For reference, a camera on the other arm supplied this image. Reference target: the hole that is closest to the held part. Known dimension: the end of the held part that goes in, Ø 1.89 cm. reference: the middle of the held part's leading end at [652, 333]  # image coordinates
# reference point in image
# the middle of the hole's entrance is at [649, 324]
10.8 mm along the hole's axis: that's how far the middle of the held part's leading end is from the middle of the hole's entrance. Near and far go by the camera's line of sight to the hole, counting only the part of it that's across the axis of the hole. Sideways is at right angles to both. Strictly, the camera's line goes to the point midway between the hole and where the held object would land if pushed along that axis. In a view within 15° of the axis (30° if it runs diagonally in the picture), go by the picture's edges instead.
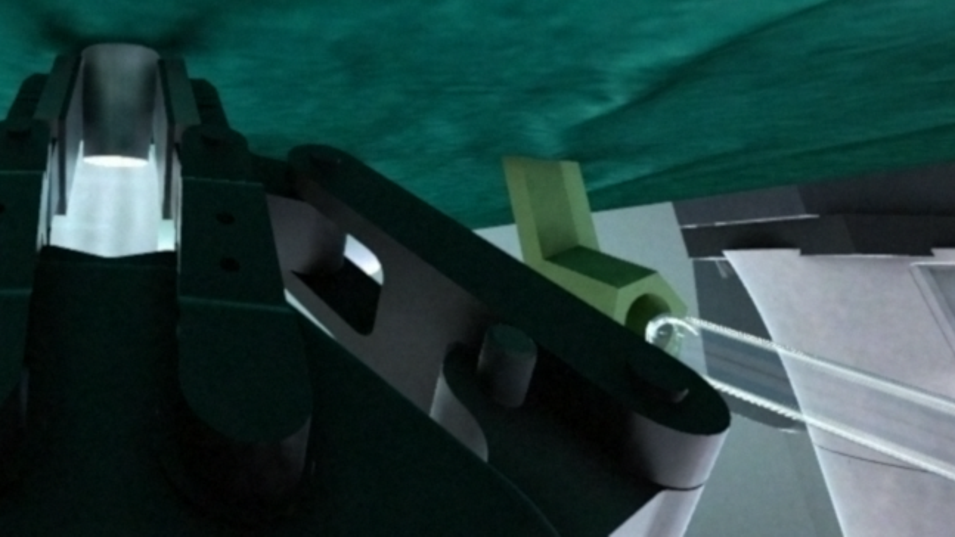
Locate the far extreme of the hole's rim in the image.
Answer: [671, 334]

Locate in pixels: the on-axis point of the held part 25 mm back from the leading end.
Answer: [742, 365]

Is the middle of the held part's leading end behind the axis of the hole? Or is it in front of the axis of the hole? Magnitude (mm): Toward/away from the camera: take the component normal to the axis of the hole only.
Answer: in front, 13.4 mm

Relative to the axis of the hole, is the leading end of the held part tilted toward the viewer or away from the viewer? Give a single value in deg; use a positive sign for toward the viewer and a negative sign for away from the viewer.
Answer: +1

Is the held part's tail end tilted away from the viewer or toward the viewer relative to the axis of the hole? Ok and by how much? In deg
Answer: away, 1°

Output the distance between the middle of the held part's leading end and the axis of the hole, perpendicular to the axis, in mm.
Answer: 13.6 mm

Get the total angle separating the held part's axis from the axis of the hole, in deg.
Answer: 5°
